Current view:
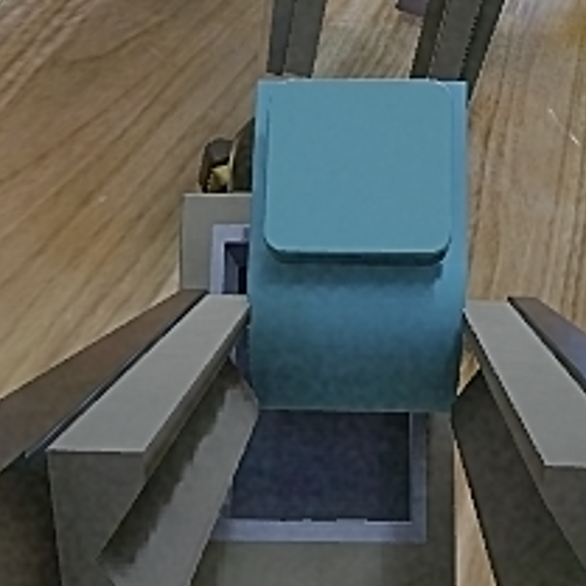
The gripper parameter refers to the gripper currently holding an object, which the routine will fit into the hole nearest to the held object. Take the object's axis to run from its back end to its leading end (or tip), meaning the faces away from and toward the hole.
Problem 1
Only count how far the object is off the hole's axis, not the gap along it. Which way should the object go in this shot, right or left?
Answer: It should go left.

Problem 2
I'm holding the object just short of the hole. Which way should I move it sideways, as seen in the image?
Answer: Left.

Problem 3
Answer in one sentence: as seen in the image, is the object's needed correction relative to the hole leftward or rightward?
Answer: Its needed correction is leftward.

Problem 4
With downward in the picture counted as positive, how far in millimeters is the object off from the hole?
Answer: -17 mm
